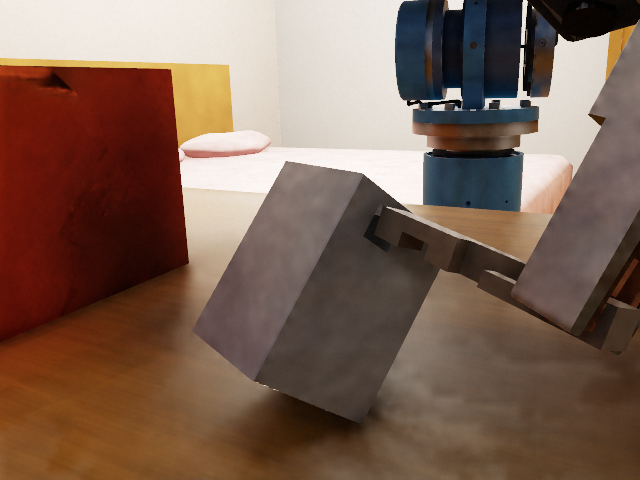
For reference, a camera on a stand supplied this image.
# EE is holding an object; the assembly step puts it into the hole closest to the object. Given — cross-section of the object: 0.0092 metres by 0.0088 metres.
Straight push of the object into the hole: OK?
Not yet. Tilt the object's back end 7° up in the image, pivoting on its leading end. Roll it 19° clockwise, as seen from its back end. Move the object 2.2 mm down in the image. Then guide it straight in.
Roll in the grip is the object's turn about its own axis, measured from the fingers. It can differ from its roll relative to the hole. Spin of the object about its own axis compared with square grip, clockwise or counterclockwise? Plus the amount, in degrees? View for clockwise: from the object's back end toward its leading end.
Counterclockwise, 11°
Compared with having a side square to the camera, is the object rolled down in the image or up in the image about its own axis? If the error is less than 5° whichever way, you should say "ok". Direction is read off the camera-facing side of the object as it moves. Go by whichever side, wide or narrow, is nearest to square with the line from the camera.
Down
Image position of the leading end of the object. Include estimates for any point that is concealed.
(390, 222)
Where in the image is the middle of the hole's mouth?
(383, 228)
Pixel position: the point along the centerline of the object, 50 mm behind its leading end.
(526, 285)
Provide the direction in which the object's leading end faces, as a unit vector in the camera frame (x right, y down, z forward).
[-0.51, -0.31, 0.80]
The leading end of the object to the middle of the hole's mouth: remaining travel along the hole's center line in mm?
2.0 mm
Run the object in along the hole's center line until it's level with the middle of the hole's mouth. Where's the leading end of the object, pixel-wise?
(386, 221)
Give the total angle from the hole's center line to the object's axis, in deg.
7°
